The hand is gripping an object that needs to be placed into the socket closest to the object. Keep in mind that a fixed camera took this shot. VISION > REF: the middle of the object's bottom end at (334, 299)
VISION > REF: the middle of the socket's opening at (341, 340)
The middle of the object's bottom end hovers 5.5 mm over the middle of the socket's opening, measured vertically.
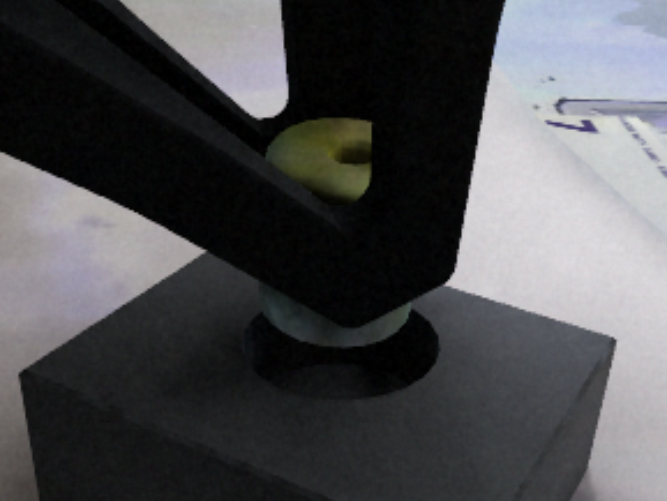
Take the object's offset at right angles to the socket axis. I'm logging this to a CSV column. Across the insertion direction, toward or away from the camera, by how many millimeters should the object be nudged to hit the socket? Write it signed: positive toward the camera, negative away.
1
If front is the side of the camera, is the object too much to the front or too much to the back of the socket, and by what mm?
Too much to the back, 1 mm.
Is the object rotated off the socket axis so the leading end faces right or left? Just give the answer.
left
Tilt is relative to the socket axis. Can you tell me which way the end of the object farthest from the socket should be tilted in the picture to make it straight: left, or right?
Left
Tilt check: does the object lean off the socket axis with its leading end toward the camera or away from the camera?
away
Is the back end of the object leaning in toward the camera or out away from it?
toward
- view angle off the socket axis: 57°
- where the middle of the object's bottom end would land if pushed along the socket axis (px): (333, 335)
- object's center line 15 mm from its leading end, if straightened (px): (339, 192)
